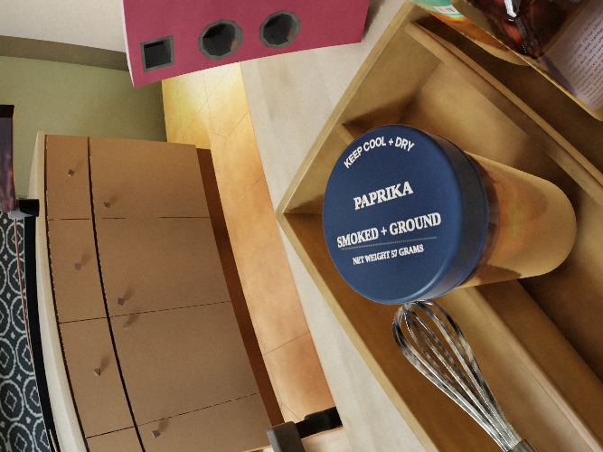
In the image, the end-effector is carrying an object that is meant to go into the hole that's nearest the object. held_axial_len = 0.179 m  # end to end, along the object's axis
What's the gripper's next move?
Tilt the object's tail end 3° down in the image, pivoting on its leading end. Shift the object 2.5 mm down in the image. Then guide it straight in.
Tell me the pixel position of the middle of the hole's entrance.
[220, 39]
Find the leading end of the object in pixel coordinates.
[405, 304]
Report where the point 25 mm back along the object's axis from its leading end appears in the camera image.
[452, 366]
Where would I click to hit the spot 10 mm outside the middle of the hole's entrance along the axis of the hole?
[225, 47]
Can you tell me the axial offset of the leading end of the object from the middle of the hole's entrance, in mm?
190.5
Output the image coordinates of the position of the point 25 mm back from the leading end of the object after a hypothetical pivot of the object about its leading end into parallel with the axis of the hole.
[451, 367]
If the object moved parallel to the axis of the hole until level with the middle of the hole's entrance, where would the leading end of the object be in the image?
[219, 36]
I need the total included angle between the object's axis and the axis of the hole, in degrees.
3
